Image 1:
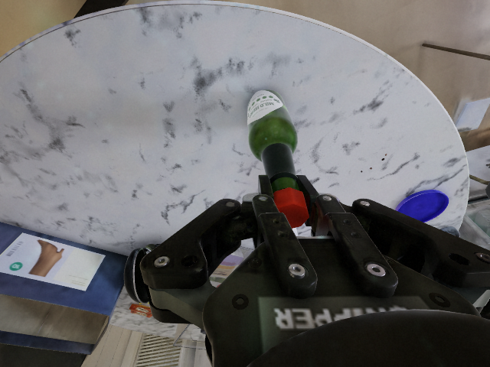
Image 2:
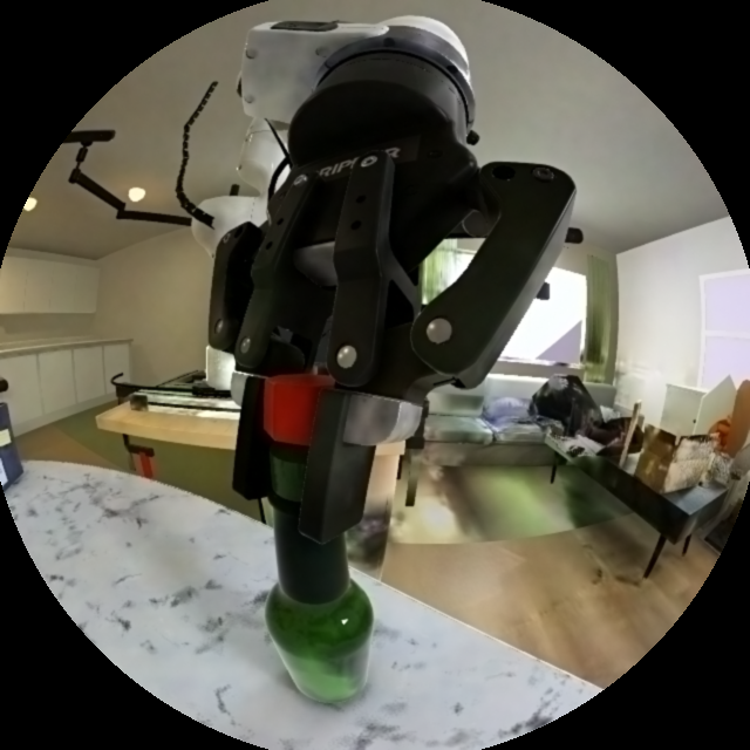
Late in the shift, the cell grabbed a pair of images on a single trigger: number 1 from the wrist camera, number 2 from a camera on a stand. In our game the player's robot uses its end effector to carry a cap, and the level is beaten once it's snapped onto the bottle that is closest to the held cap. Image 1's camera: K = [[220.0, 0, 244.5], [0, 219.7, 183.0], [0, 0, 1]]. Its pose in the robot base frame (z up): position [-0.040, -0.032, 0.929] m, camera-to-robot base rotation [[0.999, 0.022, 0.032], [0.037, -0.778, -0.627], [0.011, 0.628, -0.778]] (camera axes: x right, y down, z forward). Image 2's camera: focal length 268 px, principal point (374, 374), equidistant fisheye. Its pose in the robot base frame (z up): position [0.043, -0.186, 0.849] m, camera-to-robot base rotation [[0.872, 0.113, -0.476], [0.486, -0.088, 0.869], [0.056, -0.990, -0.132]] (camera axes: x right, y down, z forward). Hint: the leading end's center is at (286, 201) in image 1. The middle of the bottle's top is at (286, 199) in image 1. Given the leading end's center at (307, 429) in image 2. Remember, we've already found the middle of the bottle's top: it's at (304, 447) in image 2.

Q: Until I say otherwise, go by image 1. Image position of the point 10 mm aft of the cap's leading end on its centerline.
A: (289, 212)

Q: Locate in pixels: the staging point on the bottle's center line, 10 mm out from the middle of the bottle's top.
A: (288, 209)

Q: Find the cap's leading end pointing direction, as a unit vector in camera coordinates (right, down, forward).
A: [-0.01, -0.62, 0.78]

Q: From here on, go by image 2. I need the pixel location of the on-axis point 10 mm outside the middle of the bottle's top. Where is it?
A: (304, 413)

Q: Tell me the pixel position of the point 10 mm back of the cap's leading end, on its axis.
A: (307, 395)

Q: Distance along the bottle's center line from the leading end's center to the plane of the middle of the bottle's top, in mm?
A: 4.8 mm

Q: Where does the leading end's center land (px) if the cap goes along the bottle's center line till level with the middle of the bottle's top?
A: (307, 445)

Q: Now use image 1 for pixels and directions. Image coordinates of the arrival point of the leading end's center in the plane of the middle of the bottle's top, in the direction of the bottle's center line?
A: (285, 196)

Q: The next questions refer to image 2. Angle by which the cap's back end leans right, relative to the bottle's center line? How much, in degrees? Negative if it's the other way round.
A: 0

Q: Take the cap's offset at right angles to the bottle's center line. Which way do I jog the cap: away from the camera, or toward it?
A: toward

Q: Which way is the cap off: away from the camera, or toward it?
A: away
